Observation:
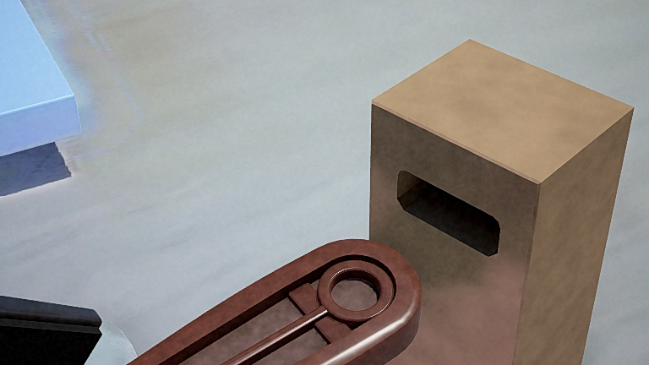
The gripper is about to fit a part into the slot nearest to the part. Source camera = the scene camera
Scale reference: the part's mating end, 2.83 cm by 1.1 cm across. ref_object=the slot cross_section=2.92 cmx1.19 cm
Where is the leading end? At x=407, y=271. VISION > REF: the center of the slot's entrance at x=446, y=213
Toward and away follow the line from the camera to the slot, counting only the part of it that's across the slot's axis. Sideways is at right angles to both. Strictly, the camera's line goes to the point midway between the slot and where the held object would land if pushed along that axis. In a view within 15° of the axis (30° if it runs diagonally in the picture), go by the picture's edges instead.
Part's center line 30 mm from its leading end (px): x=292, y=338

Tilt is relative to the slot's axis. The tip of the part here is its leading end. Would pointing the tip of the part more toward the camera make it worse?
Yes

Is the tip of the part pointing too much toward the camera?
Yes

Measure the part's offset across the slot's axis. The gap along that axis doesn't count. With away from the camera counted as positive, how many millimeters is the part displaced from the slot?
-2.6 mm
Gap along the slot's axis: 20.7 mm
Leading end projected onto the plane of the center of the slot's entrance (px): x=465, y=225

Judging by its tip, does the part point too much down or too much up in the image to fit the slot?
down

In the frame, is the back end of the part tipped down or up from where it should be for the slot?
up

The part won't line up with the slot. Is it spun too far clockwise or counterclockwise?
It's spun 7.5° too far clockwise.

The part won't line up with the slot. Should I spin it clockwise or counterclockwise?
Spin it 7.5° counterclockwise.
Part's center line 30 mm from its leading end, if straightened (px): x=310, y=347
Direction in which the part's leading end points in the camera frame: [0.81, -0.42, 0.41]
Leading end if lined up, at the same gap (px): x=387, y=258
